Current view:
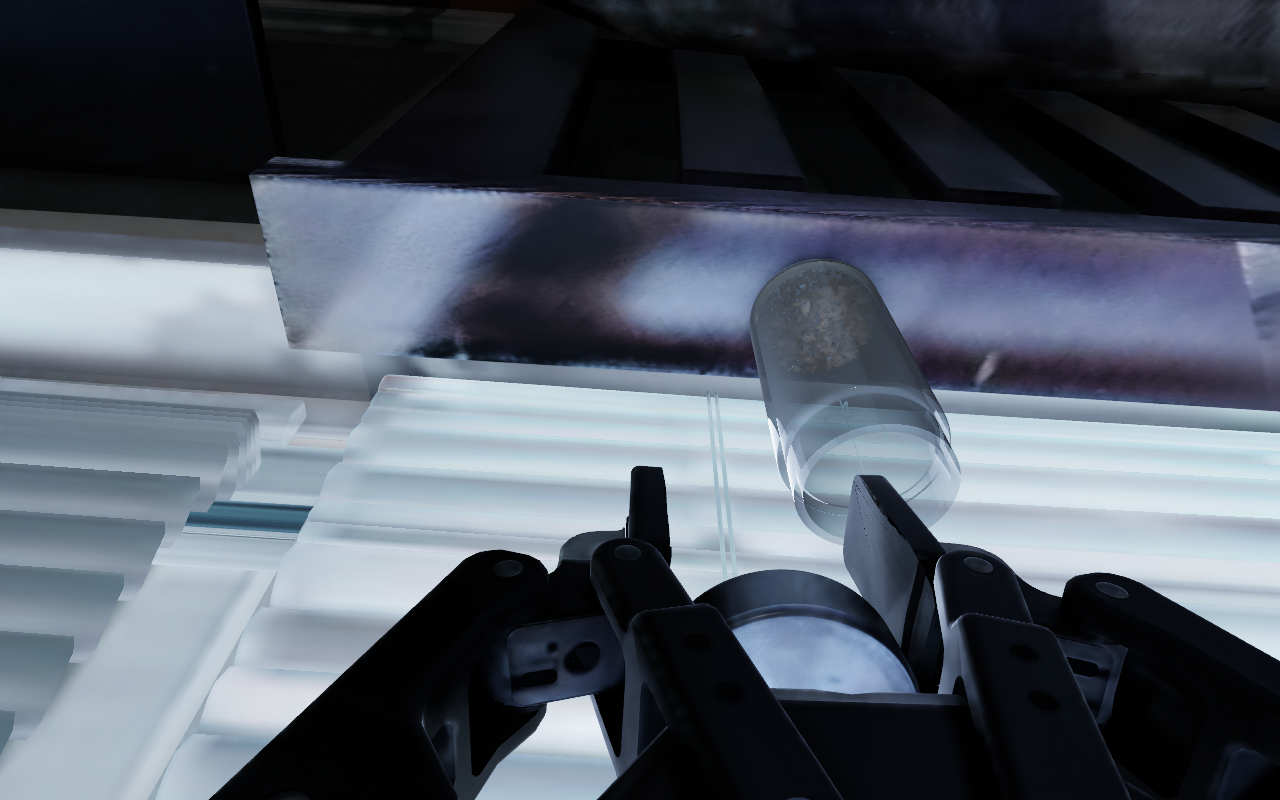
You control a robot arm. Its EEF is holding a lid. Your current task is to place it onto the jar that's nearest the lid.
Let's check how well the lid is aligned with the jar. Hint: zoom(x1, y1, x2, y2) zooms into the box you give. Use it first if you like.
zoom(350, 60, 1090, 800)
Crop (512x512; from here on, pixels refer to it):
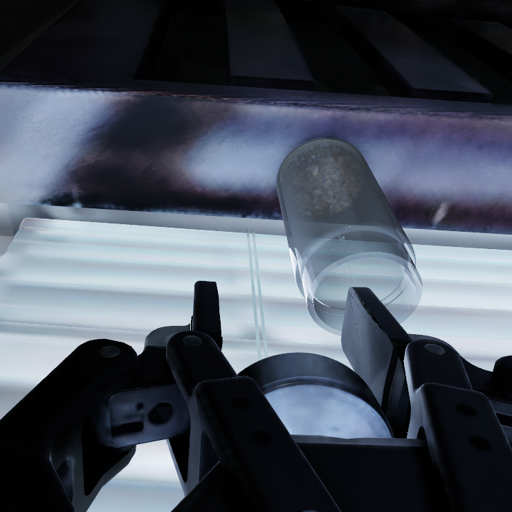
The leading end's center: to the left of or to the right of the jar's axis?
Left
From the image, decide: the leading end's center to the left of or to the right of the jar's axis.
Left
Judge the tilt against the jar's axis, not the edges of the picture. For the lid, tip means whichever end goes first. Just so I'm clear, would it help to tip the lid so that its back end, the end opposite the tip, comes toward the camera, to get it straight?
No
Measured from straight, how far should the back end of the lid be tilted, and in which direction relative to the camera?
18.5°, away from the camera
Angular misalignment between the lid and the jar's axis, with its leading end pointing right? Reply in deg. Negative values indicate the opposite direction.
-6.9
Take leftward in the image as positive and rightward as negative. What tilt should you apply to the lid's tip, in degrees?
-6.9°
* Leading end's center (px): x=294, y=428
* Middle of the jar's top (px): x=364, y=297
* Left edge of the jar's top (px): x=307, y=309
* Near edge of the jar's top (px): x=356, y=253
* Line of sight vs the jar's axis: 43.5°
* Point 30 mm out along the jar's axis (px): x=388, y=365
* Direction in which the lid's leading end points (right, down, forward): [0.00, -0.25, 0.97]
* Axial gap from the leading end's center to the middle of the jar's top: 50.3 mm
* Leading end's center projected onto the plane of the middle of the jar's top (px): x=275, y=300
